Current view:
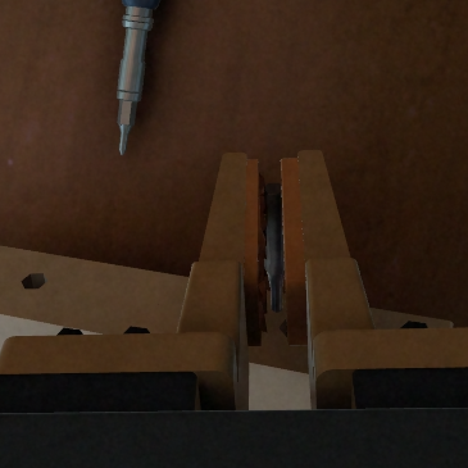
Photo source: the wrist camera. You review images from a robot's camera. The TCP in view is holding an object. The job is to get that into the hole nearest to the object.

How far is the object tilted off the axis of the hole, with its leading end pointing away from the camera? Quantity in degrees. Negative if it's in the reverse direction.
-0.6

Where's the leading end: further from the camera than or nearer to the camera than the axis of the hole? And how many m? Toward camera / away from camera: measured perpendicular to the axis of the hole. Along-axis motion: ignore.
Further, 0.0019 m

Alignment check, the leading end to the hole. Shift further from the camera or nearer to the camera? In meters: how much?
Nearer, 0.0019 m
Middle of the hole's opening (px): (293, 327)
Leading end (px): (277, 309)
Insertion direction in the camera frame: [0.07, 0.87, 0.49]
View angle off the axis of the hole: 47.2 degrees
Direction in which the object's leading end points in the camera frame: [0.06, 0.88, 0.48]
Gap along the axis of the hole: 0.0028 m
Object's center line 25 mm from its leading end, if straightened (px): (273, 203)
